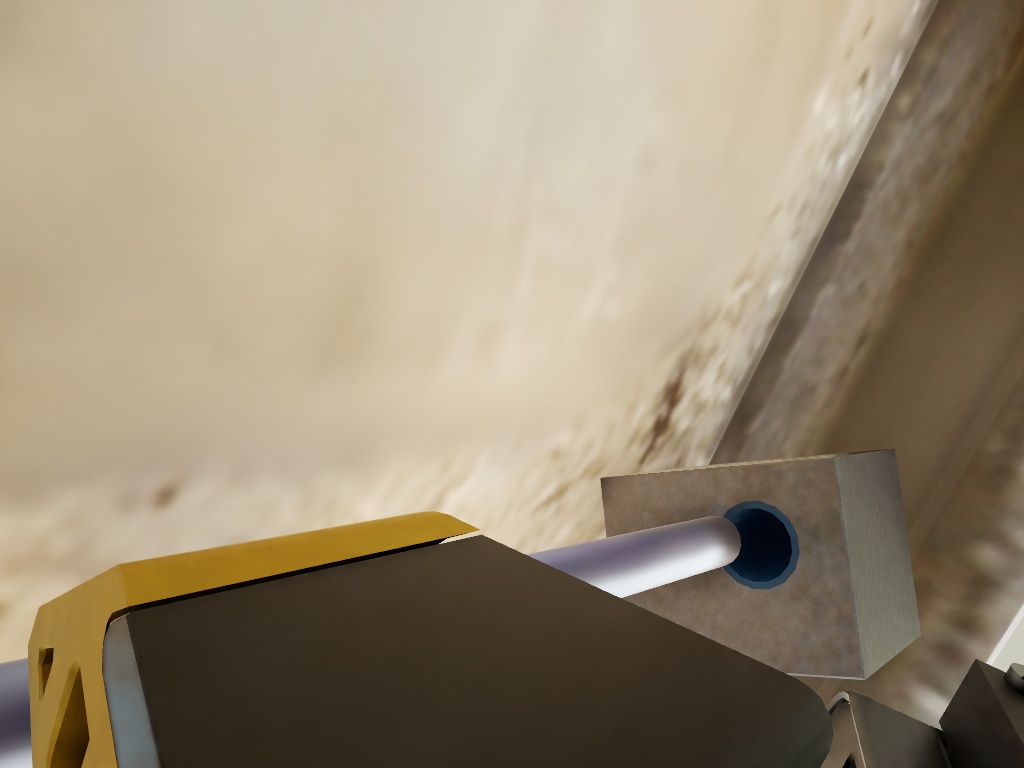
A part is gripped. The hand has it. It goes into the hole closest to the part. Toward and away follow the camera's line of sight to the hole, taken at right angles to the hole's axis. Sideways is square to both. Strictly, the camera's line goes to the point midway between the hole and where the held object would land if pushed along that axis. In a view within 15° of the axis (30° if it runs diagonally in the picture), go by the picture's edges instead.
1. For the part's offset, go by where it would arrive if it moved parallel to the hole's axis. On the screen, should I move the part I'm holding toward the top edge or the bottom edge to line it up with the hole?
bottom

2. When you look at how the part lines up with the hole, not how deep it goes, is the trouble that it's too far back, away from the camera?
Yes
